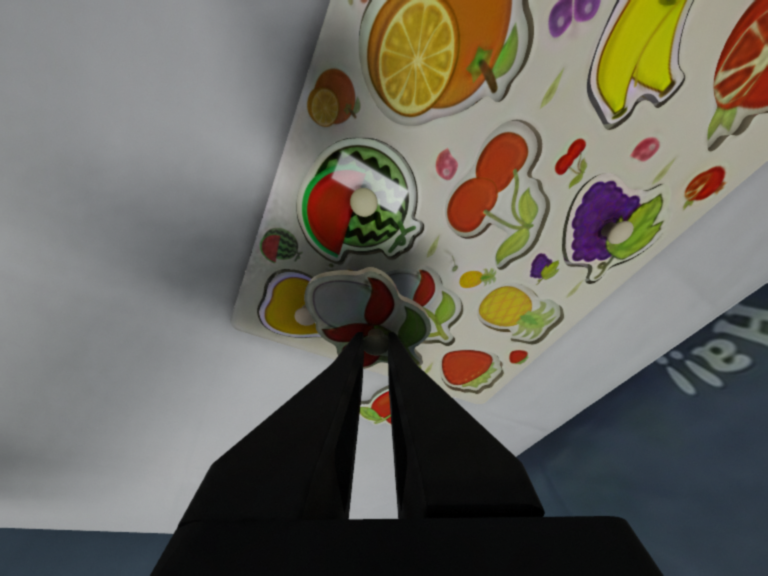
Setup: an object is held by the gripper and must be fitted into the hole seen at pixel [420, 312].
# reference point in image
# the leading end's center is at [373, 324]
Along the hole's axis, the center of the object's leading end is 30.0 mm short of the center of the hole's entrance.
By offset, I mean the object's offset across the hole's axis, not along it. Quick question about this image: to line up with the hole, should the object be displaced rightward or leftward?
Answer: It should be displaced rightward.
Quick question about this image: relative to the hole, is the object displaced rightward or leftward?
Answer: It's displaced leftward.
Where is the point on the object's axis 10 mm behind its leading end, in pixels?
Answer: [373, 338]
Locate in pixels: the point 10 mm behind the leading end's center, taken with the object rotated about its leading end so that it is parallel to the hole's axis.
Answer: [375, 337]
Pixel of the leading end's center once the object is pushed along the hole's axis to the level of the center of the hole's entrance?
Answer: [371, 293]
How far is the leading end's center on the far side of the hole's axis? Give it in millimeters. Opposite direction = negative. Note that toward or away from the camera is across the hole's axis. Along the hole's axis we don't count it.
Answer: -24.0
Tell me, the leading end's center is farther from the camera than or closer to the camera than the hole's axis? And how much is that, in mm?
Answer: Closer, 24.0 mm
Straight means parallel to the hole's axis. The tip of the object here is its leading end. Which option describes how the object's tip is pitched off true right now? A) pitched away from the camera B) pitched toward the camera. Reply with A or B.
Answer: B
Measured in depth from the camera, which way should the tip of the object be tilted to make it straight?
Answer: Away from the camera
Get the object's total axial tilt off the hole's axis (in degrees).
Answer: 7°
